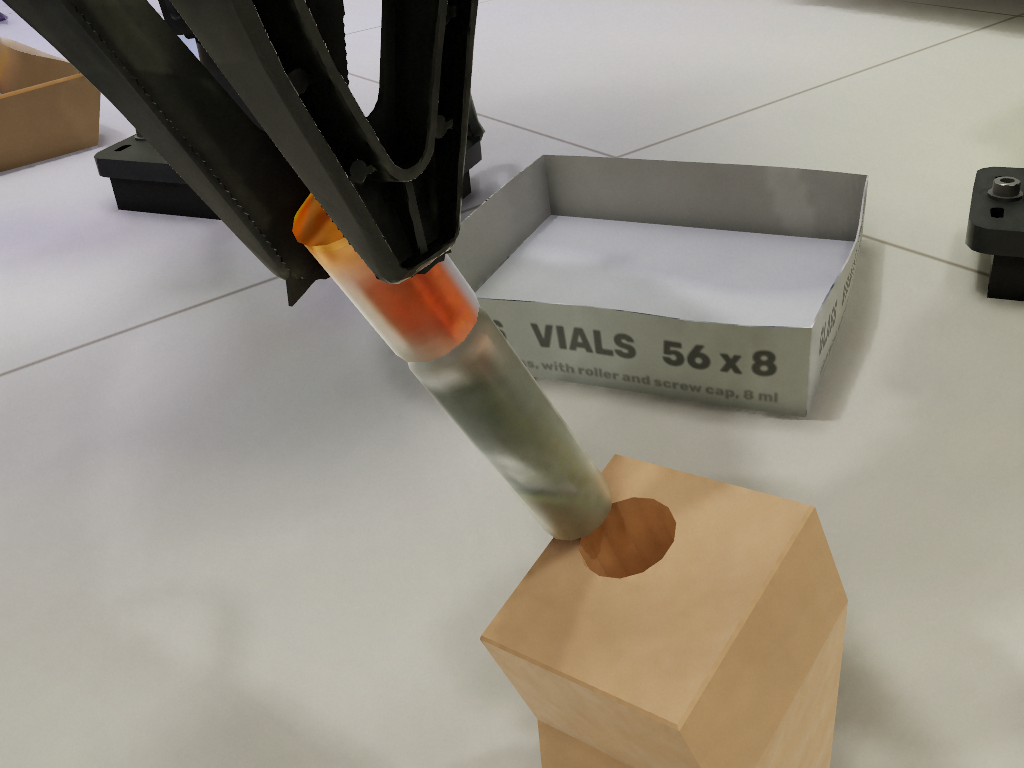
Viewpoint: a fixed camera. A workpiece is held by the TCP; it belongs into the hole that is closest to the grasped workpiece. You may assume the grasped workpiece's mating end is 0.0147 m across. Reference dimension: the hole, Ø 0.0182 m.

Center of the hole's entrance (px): (626, 536)
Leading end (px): (577, 508)
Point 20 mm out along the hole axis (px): (587, 461)
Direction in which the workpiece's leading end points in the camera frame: [0.44, 0.59, 0.68]
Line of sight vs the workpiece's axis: 40.0°
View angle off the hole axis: 44.0°
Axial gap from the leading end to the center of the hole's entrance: 1.1 mm
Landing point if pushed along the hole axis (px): (579, 511)
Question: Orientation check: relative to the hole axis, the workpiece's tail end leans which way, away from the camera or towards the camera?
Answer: Towards
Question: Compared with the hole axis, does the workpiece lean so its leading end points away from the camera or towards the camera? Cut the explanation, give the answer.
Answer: Away
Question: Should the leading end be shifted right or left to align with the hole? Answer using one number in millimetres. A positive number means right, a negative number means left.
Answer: 5.3
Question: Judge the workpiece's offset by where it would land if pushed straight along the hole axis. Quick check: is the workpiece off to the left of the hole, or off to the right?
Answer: It's off to the left.
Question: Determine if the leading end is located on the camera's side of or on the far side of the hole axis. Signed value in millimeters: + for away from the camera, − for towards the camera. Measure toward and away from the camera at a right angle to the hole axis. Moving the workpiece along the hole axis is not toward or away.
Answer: 11.1
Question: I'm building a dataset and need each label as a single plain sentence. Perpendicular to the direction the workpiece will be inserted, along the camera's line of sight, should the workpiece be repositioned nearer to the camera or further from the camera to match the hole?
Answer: It should be repositioned nearer to the camera.
